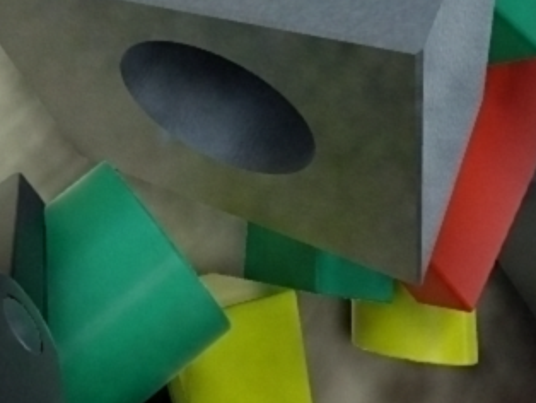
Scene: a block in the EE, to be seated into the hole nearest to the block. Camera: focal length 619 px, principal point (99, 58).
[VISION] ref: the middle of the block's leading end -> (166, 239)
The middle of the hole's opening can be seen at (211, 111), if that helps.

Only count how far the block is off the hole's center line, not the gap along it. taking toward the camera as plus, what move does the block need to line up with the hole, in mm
+8.4 mm

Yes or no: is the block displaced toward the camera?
No

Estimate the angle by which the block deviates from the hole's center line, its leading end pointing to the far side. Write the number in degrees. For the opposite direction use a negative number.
-13

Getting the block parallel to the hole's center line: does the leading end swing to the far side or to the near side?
far side

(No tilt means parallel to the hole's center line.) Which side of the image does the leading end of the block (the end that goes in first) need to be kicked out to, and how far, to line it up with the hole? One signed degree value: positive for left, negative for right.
22°

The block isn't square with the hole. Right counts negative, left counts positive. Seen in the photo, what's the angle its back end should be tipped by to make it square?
-22°
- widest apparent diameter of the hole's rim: 217 px
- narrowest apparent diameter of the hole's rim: 95 px
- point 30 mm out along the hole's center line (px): (110, 291)
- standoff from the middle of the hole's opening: 18.1 mm
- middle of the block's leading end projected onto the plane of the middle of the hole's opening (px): (218, 142)
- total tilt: 25 deg
